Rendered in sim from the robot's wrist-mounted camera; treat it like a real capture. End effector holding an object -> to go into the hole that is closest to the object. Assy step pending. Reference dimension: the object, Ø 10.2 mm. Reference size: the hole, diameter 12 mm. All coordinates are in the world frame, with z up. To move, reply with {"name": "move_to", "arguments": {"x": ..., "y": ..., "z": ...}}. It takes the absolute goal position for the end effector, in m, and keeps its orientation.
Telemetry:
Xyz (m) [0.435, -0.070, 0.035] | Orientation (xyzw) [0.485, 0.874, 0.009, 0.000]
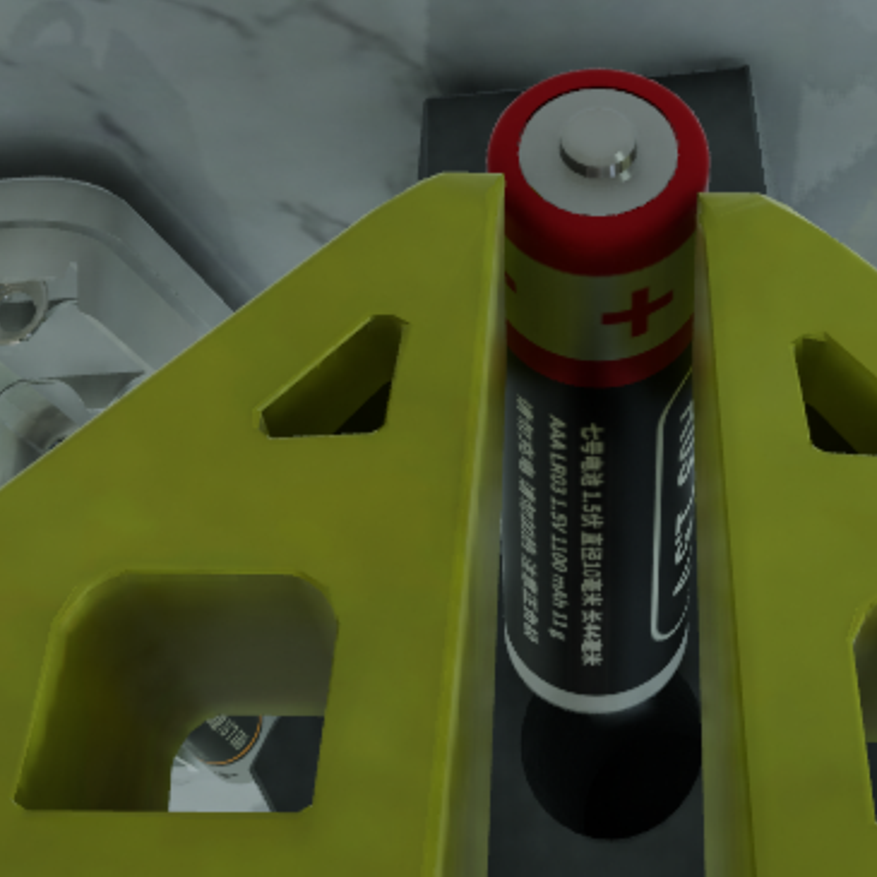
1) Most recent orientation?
[0.485, 0.874, 0.009, 0.000]
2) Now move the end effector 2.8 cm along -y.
{"name": "move_to", "arguments": {"x": 0.435, "y": -0.098, "z": 0.035}}
